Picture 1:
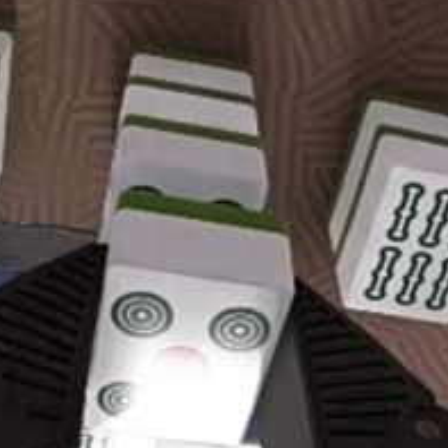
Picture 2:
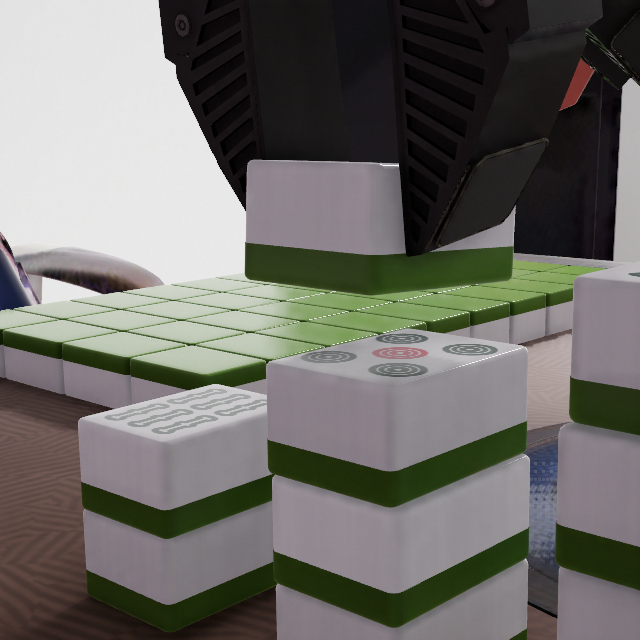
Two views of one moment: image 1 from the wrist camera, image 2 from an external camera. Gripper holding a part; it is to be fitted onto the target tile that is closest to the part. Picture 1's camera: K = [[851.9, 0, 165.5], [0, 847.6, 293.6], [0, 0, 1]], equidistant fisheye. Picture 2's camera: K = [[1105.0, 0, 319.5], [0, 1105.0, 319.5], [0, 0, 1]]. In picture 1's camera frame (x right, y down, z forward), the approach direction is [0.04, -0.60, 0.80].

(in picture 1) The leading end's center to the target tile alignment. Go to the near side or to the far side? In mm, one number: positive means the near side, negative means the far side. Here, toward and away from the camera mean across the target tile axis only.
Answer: -2.9

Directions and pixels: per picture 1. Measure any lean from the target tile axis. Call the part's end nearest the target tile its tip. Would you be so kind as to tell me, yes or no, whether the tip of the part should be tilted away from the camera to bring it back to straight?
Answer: Yes

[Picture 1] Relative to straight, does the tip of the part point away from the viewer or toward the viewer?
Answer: toward

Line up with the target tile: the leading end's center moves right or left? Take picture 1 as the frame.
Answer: left
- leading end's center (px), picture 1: [184, 288]
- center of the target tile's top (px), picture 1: [173, 257]
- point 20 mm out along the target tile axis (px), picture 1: [170, 308]
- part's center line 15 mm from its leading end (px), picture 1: [182, 334]
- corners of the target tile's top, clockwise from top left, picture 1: [114, 156], [270, 183], [224, 345], [88, 323]
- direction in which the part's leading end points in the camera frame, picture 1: [0.05, -0.65, 0.76]
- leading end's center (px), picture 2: [381, 280]
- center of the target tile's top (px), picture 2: [400, 352]
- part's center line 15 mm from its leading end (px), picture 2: [384, 210]
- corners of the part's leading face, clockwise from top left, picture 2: [239, 280], [389, 268], [516, 281], [371, 297]
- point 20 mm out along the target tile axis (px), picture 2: [399, 261]
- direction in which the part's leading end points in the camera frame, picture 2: [-0.03, 0.99, 0.14]
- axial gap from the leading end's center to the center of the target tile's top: 16.0 mm
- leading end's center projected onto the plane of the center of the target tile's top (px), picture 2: [381, 353]
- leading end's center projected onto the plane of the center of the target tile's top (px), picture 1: [186, 248]
